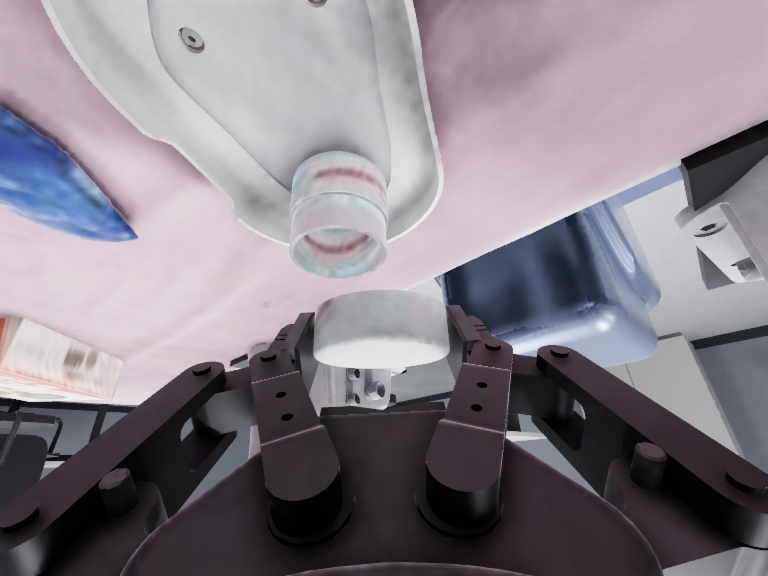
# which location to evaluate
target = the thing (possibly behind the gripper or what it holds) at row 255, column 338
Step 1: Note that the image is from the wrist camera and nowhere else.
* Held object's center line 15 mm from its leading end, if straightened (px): (381, 347)
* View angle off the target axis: 57 degrees

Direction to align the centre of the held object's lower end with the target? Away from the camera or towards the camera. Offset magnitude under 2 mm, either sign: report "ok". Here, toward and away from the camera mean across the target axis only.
ok
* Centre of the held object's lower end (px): (380, 313)
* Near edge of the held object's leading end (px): (384, 289)
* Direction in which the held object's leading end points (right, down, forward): [-0.03, -0.92, 0.38]

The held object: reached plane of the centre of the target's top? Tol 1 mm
No
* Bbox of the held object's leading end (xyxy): [315, 289, 445, 330]
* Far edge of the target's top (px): (341, 279)
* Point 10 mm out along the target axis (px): (338, 274)
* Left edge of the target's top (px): (289, 255)
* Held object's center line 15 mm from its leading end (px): (381, 347)
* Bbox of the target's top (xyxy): [289, 226, 386, 278]
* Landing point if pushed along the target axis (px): (378, 254)
